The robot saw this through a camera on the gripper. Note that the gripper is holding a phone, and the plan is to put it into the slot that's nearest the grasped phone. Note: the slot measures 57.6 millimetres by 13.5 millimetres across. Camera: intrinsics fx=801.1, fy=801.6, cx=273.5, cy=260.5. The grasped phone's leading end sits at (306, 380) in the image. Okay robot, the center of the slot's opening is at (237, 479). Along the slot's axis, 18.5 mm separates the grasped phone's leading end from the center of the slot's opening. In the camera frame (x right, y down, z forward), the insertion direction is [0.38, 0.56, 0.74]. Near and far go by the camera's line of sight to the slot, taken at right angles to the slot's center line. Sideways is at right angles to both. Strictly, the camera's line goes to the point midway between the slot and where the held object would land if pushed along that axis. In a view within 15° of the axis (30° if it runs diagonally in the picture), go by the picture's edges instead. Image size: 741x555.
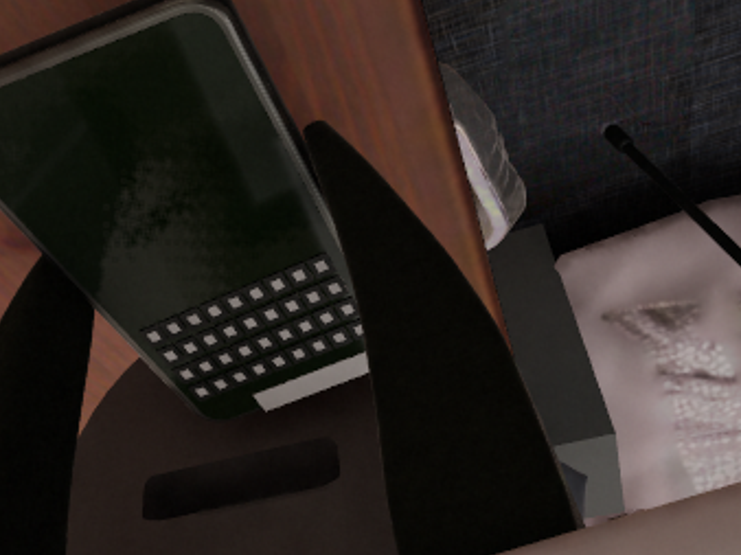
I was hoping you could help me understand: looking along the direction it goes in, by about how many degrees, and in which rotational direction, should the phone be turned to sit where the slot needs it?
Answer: 6° clockwise
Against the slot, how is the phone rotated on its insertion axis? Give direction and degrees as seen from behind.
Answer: Anticlockwise 6°
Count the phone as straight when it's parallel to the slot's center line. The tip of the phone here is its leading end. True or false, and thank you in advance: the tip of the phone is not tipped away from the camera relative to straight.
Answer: True
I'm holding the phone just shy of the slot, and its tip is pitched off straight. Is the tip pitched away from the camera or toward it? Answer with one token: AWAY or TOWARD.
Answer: TOWARD
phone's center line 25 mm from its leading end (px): (260, 318)
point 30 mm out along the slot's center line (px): (185, 435)
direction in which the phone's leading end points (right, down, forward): [0.46, 0.67, 0.58]
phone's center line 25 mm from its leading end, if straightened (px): (268, 331)
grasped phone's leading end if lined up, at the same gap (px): (206, 453)
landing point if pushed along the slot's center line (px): (330, 411)
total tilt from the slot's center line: 12 degrees
